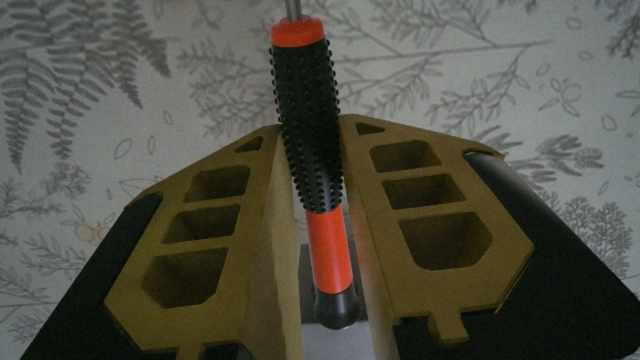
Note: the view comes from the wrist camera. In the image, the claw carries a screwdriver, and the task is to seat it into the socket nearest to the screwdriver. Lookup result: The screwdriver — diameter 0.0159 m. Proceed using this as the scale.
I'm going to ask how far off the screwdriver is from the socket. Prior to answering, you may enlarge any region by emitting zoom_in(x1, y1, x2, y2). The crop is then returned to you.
zoom_in(250, 140, 470, 360)
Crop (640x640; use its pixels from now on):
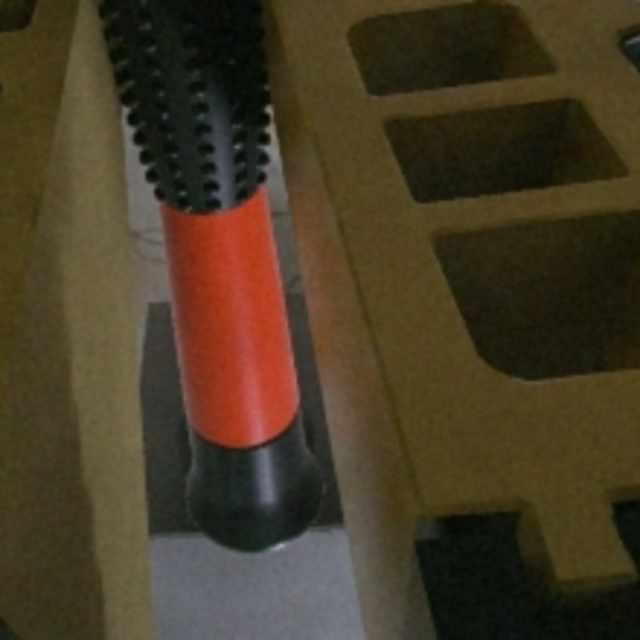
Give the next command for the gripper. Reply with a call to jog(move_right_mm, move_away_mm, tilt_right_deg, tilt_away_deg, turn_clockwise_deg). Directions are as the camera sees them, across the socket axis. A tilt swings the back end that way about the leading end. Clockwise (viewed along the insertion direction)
jog(-0.2, 9.6, 0, 3, 0)
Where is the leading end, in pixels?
(255, 497)
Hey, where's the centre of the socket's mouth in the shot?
(244, 437)
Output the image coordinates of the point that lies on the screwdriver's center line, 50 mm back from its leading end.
(206, 162)
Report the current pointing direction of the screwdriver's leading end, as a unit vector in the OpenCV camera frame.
[0.11, 0.79, 0.60]
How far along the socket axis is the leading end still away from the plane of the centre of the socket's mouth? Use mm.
0.5 mm
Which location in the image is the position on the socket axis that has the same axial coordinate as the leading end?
(243, 434)
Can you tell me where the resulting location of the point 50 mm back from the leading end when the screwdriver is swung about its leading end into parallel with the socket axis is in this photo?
(200, 145)
